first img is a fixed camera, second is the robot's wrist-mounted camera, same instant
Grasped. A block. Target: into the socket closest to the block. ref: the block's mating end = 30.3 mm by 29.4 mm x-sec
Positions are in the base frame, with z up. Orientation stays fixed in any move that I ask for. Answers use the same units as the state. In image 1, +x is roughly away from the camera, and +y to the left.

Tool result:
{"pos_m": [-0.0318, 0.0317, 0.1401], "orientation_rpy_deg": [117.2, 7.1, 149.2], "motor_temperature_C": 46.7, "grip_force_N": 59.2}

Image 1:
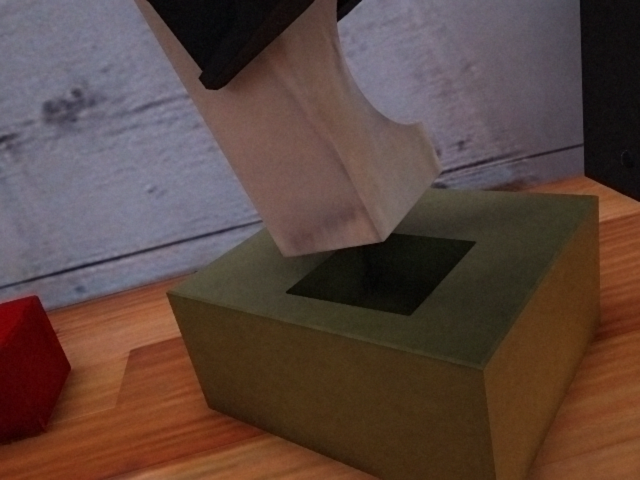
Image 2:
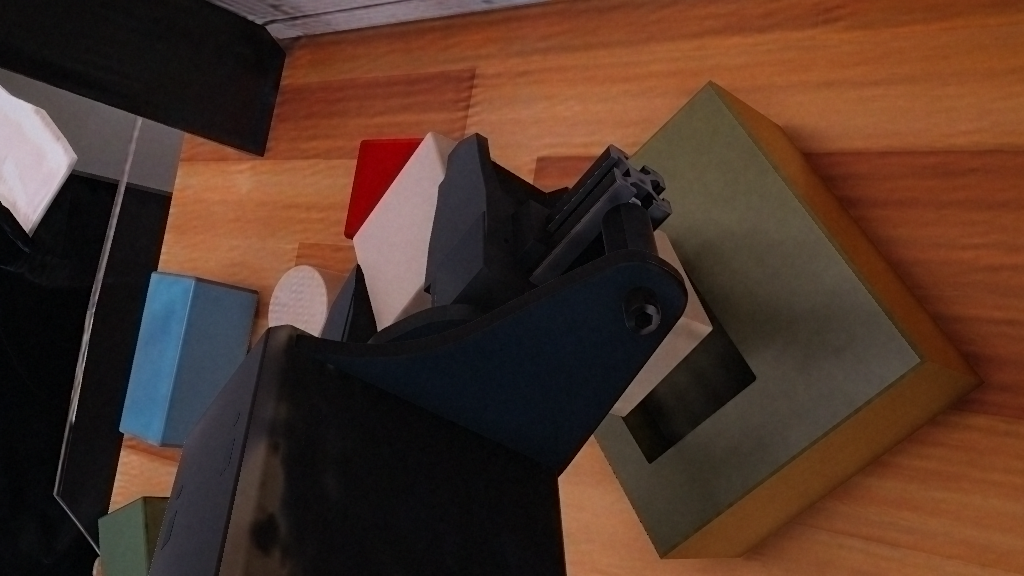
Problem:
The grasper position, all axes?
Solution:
[-0.0318, 0.0317, 0.1401]

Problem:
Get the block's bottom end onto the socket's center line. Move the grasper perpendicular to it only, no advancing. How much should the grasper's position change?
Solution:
[-0.0073, -0.0025, 0.0000]

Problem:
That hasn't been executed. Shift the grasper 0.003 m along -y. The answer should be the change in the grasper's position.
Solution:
[0.0000, -0.0030, 0.0000]
